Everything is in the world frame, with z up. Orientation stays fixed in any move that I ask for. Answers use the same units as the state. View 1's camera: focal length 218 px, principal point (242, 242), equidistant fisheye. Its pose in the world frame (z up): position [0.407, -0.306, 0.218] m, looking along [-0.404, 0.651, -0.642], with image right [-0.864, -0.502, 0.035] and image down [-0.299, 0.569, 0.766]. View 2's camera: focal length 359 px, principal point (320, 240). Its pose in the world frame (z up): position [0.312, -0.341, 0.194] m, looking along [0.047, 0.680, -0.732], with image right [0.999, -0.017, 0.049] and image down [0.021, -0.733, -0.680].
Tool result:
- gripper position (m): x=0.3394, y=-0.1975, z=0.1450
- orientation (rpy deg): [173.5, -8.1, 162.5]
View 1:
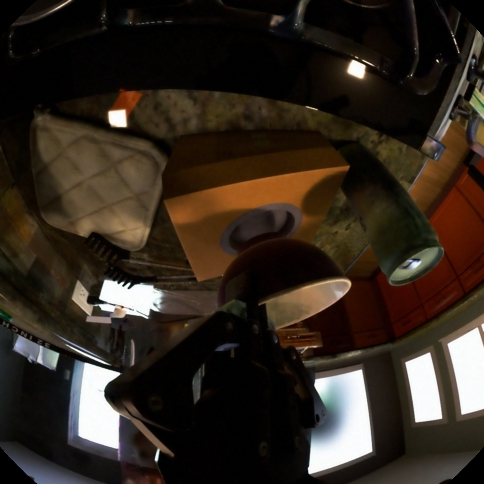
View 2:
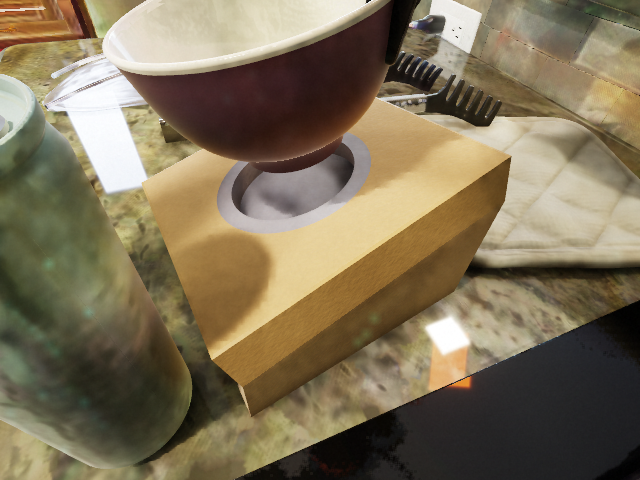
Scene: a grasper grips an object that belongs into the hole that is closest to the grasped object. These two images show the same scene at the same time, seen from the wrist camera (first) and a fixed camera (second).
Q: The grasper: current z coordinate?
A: 0.1450
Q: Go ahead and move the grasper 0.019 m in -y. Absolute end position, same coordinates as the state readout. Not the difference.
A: x=0.3394, y=-0.2165, z=0.1450
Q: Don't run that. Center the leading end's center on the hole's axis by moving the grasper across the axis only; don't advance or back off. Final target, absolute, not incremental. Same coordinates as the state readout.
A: x=0.3325, y=-0.1991, z=0.1428
